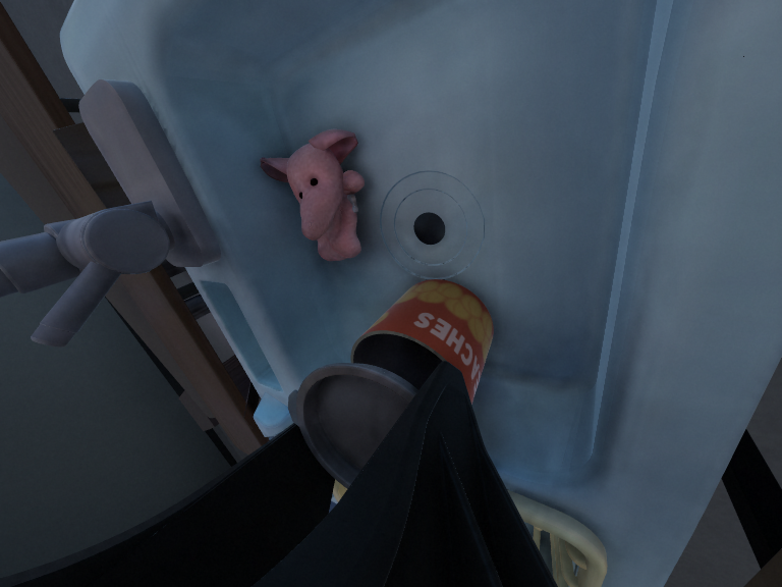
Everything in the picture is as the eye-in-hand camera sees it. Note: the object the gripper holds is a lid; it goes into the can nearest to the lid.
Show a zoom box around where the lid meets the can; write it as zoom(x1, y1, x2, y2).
zoom(260, 260, 510, 510)
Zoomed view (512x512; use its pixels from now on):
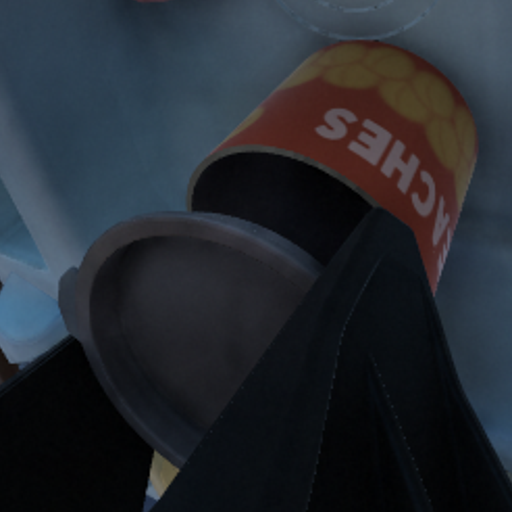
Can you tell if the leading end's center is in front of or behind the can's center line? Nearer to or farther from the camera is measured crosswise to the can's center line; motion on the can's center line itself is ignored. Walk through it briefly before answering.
Leading end at (238, 341), can at (295, 256)
Gap along the axis ≈ 25.8 mm
Pushed straight in, it lands at (296, 247)
Its miss has a component of 7.7 px toward the viewer
Scale that way ≈ 2.59 px/mm
Offset = 7.7 / 2.59 = 3.0 mm
Final answer: in front
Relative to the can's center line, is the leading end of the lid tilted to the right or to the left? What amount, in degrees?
left, 1°
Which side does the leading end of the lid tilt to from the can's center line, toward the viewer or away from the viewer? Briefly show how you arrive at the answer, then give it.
Leading end at (238, 341)
10 mm back along its center line: (213, 382)
If it were straight, that would be at (209, 386)
The difference has a component of 4.8 px toward the viewer
At about 2.32 px/mm, that's 4.8 / 2.32 = 2.1 mm
Its back end leans asin(2.1 / 10) = 12° that way, so its leading end points away from the viewer
Final answer: away
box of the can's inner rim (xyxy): [192, 152, 421, 348]
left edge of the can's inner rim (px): (194, 185)
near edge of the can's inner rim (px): (342, 181)
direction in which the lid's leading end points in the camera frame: [0.40, -0.32, 0.86]
